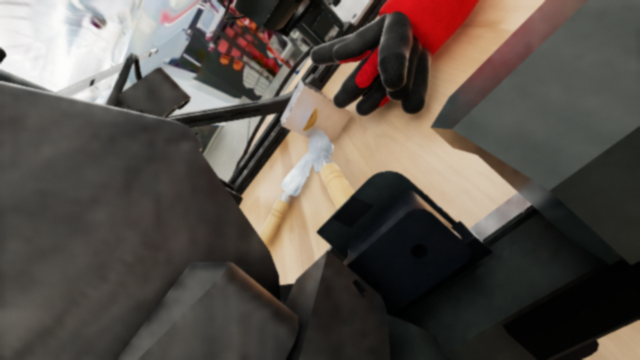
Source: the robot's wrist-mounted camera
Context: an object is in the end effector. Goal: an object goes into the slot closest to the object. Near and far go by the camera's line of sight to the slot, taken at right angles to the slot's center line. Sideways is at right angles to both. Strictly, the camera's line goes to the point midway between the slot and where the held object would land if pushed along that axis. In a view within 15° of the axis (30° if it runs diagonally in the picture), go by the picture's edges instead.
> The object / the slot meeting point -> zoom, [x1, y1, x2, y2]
[260, 80, 360, 180]
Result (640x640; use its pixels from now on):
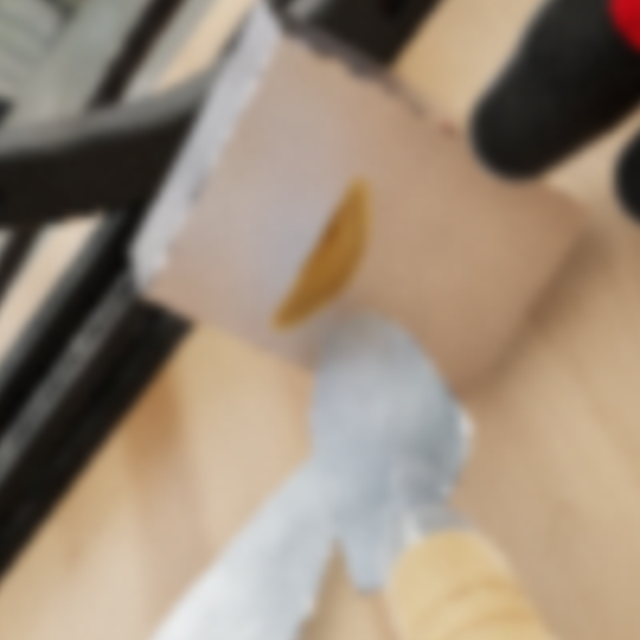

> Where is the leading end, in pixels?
(326, 331)

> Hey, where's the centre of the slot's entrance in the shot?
(333, 264)

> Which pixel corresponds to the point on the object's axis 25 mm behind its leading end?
(359, 392)

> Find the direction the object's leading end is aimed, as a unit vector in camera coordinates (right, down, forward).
[-0.25, -0.58, 0.78]

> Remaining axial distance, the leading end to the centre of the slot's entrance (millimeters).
Unclear at this size: probably 0 to 13 mm. A closer look would help.

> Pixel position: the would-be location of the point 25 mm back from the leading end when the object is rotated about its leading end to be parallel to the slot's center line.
(354, 398)

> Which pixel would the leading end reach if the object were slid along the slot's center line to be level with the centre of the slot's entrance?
(324, 326)

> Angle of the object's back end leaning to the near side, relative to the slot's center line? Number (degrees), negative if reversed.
2

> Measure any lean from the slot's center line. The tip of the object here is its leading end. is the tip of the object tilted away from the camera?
yes

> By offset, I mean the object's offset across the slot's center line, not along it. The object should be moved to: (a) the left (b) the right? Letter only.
b

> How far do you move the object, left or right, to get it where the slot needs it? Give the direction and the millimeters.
6.0 mm right

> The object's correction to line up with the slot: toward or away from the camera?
Toward

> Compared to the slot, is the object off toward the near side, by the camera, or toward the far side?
Toward the far side, 10.6 mm.
